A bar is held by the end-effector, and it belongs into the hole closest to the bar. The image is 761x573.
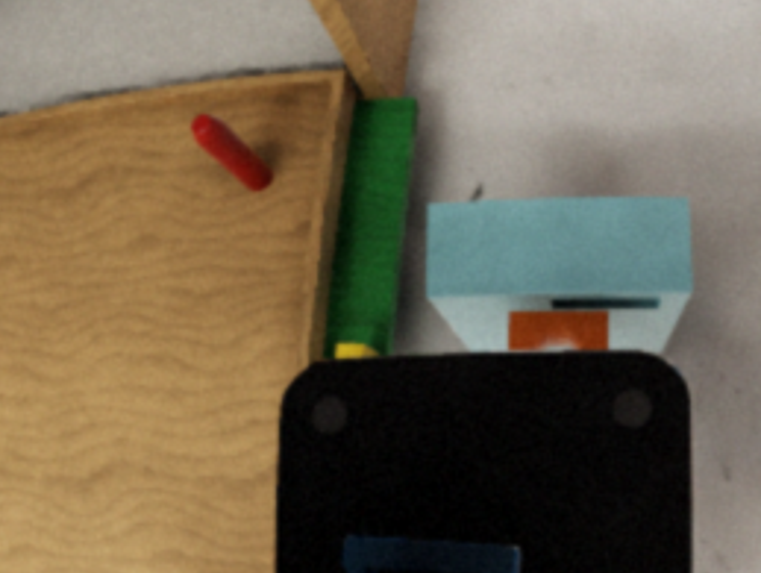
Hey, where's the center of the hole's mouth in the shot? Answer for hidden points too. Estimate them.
(605, 303)
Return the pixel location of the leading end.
(558, 315)
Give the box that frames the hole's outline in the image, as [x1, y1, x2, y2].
[550, 298, 662, 309]
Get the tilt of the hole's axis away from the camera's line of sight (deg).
77°
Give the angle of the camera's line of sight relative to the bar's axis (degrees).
71°
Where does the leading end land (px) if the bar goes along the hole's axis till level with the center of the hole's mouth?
(558, 301)
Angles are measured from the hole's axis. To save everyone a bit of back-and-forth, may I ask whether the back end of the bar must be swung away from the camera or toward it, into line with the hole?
Away
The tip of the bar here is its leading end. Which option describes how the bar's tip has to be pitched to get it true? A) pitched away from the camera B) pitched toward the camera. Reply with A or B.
B
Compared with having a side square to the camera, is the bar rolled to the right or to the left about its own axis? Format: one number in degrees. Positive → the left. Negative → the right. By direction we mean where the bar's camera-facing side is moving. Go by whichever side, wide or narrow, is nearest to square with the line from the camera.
2
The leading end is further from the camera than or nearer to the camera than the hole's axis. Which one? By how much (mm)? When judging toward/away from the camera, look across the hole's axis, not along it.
Hard to tell from this view: probably between 12 mm nearer and 2 mm further. A closer look or another angle would help.
